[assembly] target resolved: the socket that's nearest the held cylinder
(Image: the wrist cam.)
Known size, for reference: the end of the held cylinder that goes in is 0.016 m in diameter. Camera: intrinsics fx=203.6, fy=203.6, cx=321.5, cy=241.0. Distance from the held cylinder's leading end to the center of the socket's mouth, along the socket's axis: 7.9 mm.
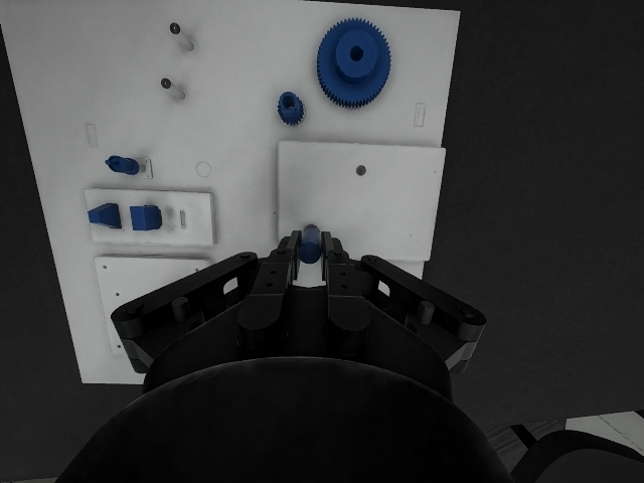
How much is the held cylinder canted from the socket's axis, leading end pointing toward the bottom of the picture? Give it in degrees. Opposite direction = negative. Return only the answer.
-3
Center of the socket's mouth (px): [311, 233]
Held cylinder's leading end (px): [312, 236]
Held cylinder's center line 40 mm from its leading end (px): [310, 249]
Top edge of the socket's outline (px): [310, 224]
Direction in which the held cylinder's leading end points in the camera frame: [-0.01, -0.26, 0.97]
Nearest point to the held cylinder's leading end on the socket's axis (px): [310, 234]
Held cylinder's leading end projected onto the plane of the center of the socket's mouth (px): [312, 235]
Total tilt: 3 degrees
